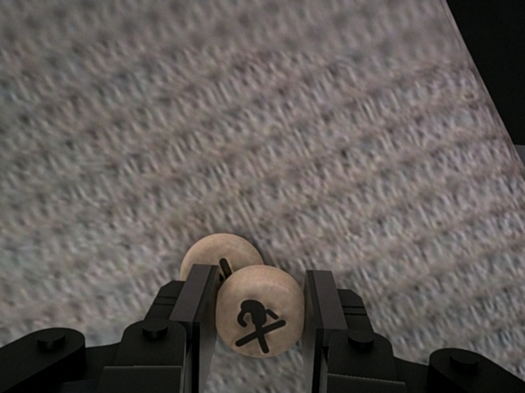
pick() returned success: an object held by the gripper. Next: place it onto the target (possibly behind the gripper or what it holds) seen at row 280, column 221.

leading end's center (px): (260, 300)
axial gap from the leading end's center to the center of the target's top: 5.1 mm
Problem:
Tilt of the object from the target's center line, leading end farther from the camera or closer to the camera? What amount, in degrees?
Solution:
15° closer
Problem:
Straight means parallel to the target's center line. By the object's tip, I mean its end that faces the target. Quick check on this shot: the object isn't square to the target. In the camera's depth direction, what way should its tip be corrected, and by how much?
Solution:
Away from the camera, 15°
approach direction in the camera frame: [0.02, -0.13, 0.99]
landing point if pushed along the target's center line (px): (261, 295)
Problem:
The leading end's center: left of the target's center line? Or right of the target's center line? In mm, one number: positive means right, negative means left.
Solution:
12.1
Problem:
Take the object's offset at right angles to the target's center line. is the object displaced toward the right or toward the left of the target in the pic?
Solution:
toward the right
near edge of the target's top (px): (228, 240)
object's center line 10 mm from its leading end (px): (259, 321)
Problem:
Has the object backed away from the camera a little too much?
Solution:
Yes
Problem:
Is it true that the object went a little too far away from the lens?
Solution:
Yes
